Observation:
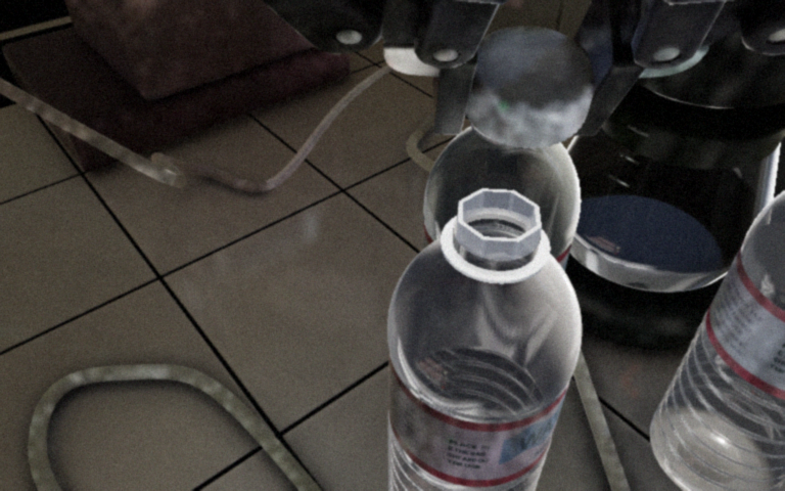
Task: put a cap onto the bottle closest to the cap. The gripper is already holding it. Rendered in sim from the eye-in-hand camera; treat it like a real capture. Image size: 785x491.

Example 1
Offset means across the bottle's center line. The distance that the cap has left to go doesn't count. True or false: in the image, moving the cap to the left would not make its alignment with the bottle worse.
True
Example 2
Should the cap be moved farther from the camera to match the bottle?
Yes
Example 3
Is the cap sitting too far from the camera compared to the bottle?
No
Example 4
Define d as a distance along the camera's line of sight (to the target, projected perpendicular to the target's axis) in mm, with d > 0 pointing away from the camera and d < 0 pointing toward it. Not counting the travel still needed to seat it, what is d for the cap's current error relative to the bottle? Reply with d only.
-2
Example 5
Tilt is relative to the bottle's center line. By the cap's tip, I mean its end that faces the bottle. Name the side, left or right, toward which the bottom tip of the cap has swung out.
left
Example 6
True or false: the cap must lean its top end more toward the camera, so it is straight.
False
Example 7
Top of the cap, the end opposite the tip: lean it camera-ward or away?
Away
